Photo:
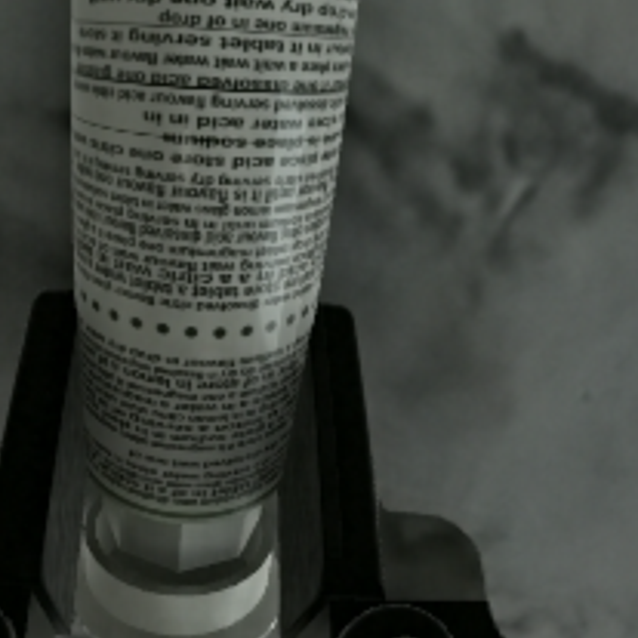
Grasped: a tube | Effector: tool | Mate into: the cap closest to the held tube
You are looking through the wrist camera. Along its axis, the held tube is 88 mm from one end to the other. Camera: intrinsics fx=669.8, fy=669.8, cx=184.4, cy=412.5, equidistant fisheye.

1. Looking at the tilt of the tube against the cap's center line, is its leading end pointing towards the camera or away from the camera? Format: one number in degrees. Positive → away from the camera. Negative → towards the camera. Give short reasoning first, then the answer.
Leading end at [181, 513]
50 mm back along its center line: [203, 184]
If it were straight, that would be at [199, 176]
The difference has a component of 6.5 px towards the camera
At about 1.79 px/mm, that's 6.5 / 1.79 = 3.6 mm
Its back end leans asin(3.6 / 50) = 4° that way, so its leading end points away from the camera
Answer: 4
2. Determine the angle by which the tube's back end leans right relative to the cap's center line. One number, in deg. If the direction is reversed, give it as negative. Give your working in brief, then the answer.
Leading end at [181, 513]
50 mm back along its center line: [203, 184]
If it were straight, that would be at [199, 176]
The difference has a component of 3.5 px right
At about 8.84 px/mm, that's 3.5 / 8.84 = 0.4 mm
Its back end leans asin(0.4 / 50) = 0° that way
Answer: 0
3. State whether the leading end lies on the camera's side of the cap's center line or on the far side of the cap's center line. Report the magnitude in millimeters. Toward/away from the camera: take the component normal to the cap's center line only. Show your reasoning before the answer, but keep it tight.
Leading end at [181, 513], cap at [179, 526]
Gap along the axis ≈ 1.3 mm
Pushed straight in, it lands at [181, 519]
Its miss has a component of 6.8 px away from the camera
Scale that way ≈ 4.33 px/mm
Offset = 6.8 / 4.33 = 1.6 mm
Answer: 1.6 mm to the far side
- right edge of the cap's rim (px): [262, 530]
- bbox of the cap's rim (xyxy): [96, 476, 261, 587]
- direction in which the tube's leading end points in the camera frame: [-0.05, 0.81, 0.59]
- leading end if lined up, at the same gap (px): [179, 519]
